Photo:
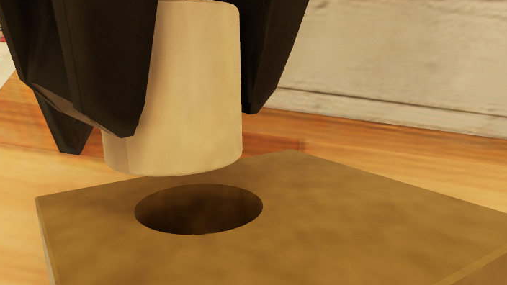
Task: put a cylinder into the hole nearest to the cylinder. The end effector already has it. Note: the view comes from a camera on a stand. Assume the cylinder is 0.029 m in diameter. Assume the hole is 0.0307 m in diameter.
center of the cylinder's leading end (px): [175, 157]
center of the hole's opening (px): [199, 205]
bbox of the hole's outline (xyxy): [134, 183, 262, 234]
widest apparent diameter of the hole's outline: 129 px
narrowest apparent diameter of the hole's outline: 51 px
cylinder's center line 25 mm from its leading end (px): [166, 36]
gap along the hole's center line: 13.5 mm
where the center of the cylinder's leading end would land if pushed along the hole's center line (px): [178, 214]

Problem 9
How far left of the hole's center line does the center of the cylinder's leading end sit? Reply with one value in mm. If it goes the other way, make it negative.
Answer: 4.8

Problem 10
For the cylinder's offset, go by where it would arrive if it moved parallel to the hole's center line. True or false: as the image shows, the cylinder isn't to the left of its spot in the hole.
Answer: False

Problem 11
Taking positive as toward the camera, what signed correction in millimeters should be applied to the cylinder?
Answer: -5.0 mm
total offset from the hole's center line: 7.0 mm
